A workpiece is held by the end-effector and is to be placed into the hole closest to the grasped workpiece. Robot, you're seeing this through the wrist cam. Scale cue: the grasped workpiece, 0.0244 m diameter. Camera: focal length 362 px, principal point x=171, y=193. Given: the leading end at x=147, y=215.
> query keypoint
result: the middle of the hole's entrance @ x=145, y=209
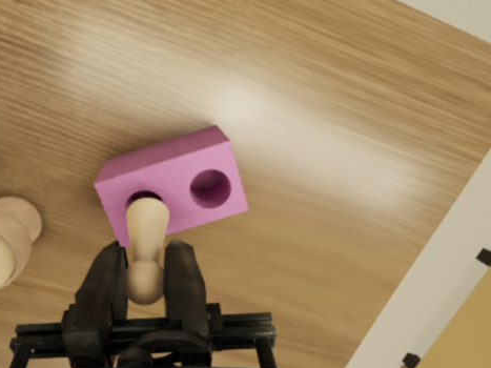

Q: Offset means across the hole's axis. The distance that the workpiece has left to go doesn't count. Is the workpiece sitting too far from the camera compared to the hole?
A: No
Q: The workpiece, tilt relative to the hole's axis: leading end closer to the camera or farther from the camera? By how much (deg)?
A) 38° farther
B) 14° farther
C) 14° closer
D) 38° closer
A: C
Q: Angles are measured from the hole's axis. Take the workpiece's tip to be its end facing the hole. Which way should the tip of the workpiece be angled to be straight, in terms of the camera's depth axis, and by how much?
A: Away from the camera, 14°
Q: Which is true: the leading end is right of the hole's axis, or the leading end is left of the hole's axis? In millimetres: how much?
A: right, 1.9 mm
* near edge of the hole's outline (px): x=146, y=190
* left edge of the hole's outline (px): x=124, y=208
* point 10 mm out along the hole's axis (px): x=144, y=216
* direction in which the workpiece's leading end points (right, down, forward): [-0.03, -0.56, 0.83]
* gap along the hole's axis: 16.4 mm
